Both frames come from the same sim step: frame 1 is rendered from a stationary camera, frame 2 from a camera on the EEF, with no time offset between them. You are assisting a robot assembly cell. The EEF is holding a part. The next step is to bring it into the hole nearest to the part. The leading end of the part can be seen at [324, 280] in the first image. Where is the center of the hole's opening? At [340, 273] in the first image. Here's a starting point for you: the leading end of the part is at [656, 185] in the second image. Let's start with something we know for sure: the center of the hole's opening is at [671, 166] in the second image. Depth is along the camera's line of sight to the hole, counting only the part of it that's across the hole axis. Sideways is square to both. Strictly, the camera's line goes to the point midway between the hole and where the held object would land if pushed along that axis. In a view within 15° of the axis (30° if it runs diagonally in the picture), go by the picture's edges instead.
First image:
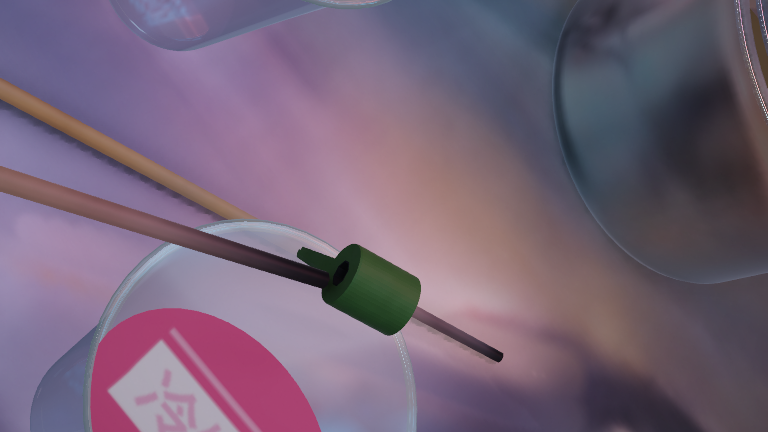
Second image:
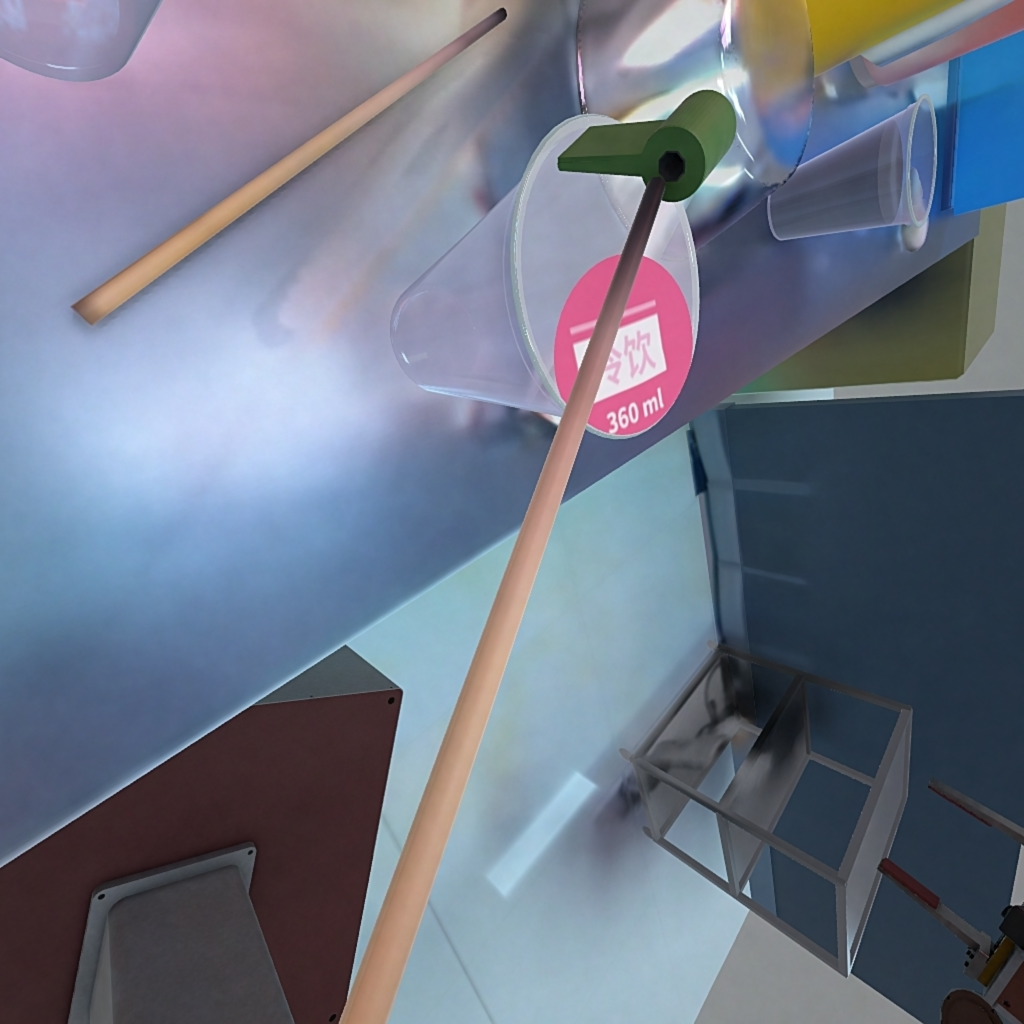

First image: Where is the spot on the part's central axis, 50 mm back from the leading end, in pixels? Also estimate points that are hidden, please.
[156, 227]
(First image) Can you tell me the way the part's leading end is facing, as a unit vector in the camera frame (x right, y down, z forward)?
[0.76, 0.28, 0.58]
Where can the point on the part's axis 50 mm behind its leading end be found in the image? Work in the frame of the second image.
[604, 334]
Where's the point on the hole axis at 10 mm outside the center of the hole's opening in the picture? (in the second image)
[654, 186]
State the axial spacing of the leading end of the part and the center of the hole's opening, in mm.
1.8 mm
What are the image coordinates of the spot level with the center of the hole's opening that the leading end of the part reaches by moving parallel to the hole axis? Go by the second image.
[659, 182]
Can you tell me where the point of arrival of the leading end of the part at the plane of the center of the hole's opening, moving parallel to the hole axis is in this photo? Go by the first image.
[329, 283]
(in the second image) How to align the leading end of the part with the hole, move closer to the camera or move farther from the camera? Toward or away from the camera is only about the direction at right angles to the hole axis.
closer
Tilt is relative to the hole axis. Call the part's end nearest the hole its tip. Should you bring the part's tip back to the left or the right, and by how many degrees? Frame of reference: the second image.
The right, 15°
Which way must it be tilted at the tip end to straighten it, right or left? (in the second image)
right
